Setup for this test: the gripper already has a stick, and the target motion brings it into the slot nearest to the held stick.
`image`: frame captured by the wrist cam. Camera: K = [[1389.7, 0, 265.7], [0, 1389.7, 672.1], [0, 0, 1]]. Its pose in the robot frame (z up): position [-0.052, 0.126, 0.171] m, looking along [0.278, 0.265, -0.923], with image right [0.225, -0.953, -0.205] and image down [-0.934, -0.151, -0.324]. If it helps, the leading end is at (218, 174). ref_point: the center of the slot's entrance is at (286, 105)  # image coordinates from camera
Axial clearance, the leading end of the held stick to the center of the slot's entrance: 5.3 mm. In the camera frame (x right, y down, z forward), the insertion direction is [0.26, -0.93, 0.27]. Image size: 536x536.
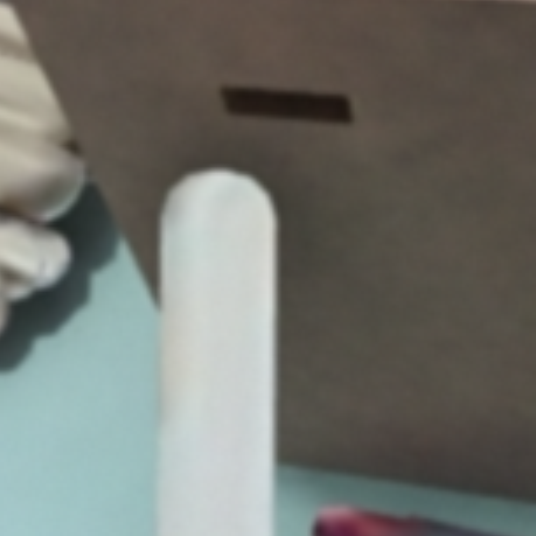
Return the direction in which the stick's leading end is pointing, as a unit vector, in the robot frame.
[0.97, 0.19, 0.15]
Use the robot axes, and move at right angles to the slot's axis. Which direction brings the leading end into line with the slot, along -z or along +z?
+z
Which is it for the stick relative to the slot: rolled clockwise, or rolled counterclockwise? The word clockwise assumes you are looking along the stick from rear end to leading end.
clockwise
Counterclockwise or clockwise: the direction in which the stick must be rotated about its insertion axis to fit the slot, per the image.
counterclockwise
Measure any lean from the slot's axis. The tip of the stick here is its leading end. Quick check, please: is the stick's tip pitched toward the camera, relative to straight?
Yes
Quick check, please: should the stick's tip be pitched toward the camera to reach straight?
No
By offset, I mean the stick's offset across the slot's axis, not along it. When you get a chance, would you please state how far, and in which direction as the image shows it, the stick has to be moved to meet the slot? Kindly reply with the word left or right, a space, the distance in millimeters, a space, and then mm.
right 4 mm
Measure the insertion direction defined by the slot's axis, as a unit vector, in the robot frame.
[1.00, -0.04, 0.00]
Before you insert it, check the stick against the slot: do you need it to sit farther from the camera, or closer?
Closer
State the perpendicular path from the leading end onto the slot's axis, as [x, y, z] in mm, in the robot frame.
[-0.2, -5.6, 3.3]
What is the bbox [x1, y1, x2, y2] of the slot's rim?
[217, 85, 354, 124]
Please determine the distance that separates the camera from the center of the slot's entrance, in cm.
13.2 cm
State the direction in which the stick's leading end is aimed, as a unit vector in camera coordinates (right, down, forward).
[0.01, -0.98, 0.18]
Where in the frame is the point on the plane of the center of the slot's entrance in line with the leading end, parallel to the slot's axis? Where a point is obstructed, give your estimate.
(234, 126)
